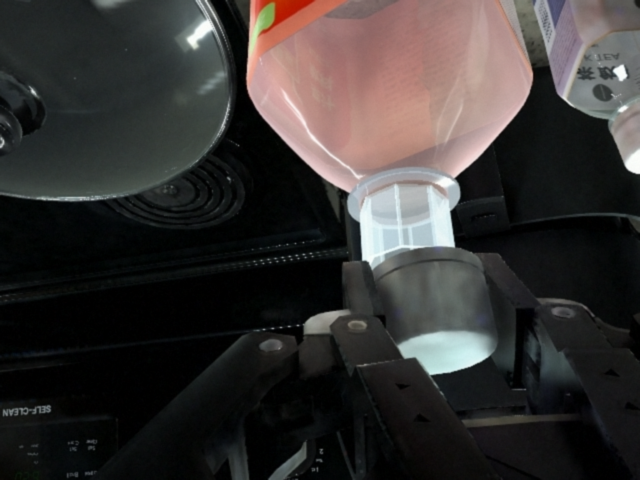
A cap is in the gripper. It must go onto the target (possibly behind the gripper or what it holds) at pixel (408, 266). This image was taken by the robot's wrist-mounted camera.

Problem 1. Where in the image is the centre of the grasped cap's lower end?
(423, 275)
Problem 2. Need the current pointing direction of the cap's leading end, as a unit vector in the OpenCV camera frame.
[-0.07, -0.82, 0.57]
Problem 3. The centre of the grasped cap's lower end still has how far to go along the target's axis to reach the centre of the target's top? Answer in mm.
4.1 mm
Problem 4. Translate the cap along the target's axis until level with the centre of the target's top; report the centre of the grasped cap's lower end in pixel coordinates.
(422, 262)
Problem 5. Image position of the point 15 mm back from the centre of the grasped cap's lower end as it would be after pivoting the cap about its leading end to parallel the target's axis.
(429, 327)
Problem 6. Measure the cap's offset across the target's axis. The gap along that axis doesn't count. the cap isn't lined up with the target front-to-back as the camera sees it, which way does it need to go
back, away from the camera
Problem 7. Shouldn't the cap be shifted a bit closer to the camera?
No
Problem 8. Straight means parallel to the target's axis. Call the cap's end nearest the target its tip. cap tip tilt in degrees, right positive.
-4
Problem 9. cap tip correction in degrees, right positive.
4
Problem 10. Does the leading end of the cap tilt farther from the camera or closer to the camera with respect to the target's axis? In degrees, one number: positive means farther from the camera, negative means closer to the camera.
5
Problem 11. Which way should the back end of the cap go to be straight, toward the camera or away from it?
Away from the camera, by 5°.
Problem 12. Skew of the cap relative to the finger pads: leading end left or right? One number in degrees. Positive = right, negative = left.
0
